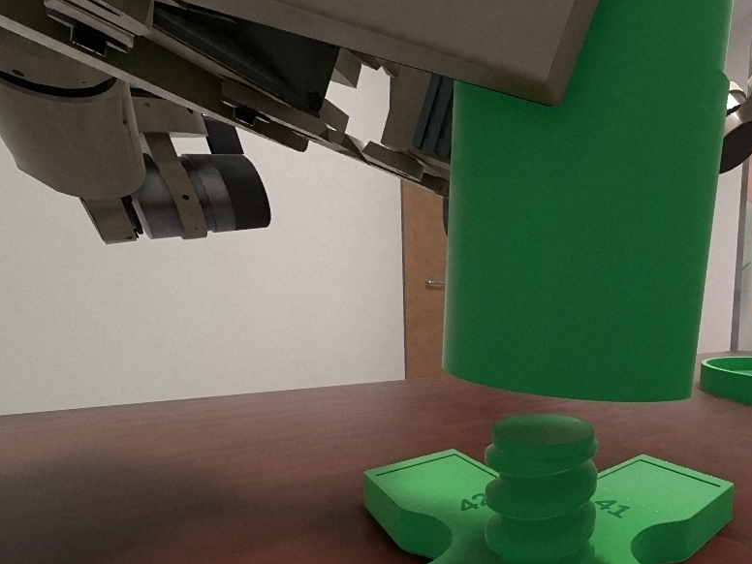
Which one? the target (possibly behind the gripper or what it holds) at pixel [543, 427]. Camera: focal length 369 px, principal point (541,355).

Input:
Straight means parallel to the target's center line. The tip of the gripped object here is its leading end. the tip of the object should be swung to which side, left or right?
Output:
right

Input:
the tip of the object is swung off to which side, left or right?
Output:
left

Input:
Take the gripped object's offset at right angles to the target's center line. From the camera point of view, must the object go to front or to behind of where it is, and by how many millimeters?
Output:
To behind, 14 mm

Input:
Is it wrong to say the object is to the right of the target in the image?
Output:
No

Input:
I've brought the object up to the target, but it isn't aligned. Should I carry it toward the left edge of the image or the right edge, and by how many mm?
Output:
The left edge, 5 mm

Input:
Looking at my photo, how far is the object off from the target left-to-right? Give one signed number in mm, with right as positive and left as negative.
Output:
+5 mm
